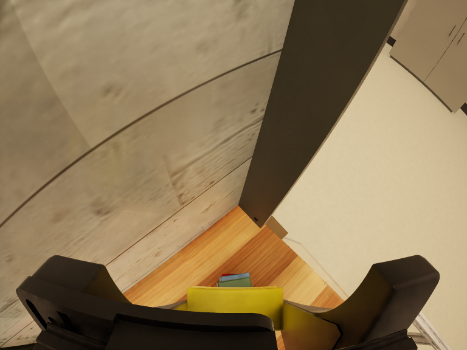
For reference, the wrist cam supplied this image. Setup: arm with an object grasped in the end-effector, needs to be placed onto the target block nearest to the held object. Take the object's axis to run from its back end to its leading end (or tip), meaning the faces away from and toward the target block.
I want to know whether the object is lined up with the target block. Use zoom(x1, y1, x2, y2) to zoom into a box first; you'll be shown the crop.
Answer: zoom(170, 240, 280, 350)
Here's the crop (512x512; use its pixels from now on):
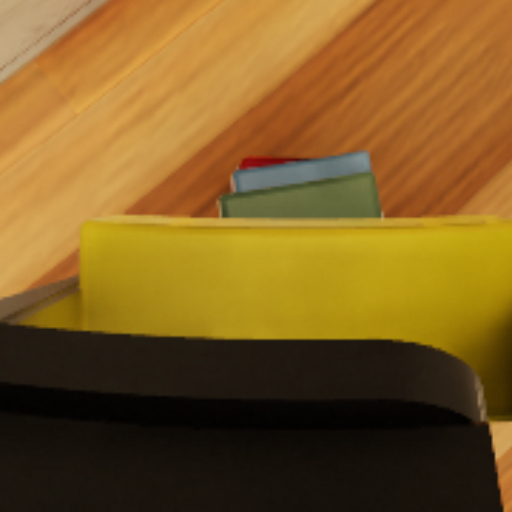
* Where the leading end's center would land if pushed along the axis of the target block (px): (288, 293)
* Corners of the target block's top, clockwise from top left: (219, 195), (374, 170), (402, 317), (245, 345)
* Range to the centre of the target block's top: 20.3 cm
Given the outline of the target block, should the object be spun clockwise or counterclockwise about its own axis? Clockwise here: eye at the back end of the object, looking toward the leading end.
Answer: Counterclockwise
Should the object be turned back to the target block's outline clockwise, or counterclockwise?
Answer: counterclockwise
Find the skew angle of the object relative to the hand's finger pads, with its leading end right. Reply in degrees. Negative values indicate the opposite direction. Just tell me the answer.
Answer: 0
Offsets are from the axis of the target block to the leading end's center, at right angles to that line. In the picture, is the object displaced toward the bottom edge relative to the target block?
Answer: Yes
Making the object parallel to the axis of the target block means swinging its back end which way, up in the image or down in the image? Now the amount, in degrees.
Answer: Up, 2 degrees
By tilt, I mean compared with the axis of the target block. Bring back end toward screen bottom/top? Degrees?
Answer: Toward screen top, 2°
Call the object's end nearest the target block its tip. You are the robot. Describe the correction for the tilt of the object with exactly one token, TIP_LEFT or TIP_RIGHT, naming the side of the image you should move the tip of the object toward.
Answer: TIP_LEFT
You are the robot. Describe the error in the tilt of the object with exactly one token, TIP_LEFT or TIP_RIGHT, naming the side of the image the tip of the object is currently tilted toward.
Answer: TIP_RIGHT
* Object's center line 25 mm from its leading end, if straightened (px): (318, 321)
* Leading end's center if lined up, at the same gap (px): (328, 265)
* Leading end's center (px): (302, 306)
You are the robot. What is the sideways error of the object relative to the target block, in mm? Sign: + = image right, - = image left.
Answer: -4.1 mm
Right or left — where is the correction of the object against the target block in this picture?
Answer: Right
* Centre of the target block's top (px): (310, 258)
